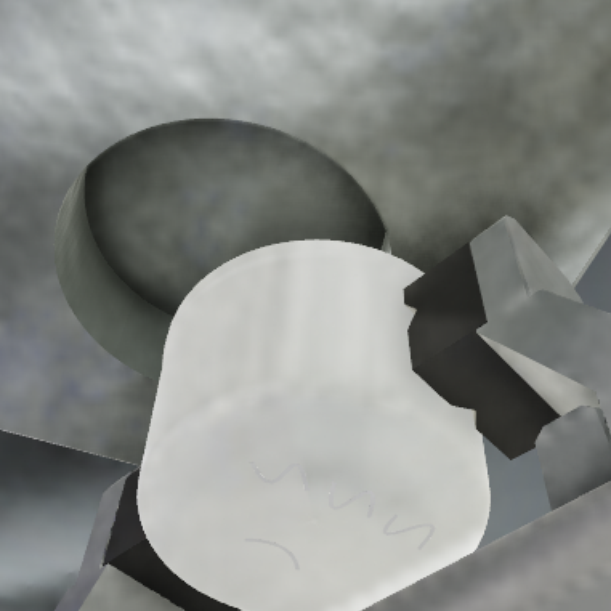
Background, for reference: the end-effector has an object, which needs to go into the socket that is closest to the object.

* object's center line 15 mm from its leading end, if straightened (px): (315, 449)
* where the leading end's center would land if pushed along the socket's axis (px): (320, 334)
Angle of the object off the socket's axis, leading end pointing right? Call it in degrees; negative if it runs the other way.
0
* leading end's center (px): (318, 366)
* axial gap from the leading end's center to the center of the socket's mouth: 6.6 mm
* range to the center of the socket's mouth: 11.3 cm
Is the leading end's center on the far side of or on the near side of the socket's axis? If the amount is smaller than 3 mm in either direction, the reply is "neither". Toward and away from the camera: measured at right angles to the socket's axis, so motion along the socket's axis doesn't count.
far side
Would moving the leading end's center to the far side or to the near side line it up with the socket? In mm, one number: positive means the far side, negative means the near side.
-8.6
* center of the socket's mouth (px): (224, 273)
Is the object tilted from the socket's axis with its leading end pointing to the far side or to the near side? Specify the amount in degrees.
0°
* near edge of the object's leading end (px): (340, 239)
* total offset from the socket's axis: 16.4 mm
